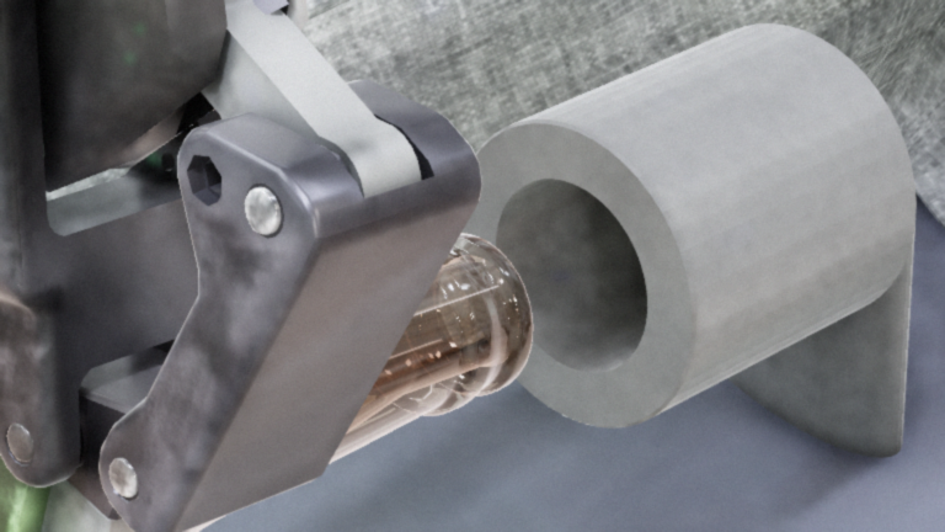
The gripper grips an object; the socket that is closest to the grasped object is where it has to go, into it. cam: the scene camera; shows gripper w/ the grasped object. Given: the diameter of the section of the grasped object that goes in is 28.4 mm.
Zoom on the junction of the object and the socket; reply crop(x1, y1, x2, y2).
crop(360, 30, 770, 440)
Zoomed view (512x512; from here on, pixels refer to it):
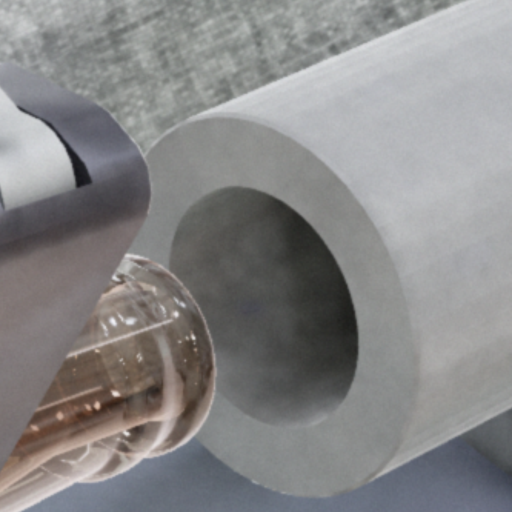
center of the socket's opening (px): (261, 308)
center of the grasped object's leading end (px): (147, 350)
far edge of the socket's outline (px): (185, 343)
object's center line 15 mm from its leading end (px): (64, 378)
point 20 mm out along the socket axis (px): (154, 358)
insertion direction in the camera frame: [0.69, -0.31, 0.65]
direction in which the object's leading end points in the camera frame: [0.69, -0.22, 0.69]
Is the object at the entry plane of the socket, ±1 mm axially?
no
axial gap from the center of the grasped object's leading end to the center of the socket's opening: 17.8 mm
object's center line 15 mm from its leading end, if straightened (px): (64, 389)
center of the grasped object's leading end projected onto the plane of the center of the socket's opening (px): (243, 305)
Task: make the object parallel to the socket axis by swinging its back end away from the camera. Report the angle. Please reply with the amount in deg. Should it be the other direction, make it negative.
3
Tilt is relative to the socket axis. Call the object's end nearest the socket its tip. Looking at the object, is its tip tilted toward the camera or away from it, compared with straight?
away
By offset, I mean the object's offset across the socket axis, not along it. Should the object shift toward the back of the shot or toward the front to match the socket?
Toward the front
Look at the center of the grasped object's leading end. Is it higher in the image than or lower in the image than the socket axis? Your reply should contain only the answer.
higher
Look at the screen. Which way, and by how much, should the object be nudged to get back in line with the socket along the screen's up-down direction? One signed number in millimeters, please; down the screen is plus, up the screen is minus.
+1.3 mm
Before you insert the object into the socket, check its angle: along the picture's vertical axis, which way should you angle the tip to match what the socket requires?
Up
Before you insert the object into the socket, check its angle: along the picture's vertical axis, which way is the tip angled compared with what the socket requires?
Down
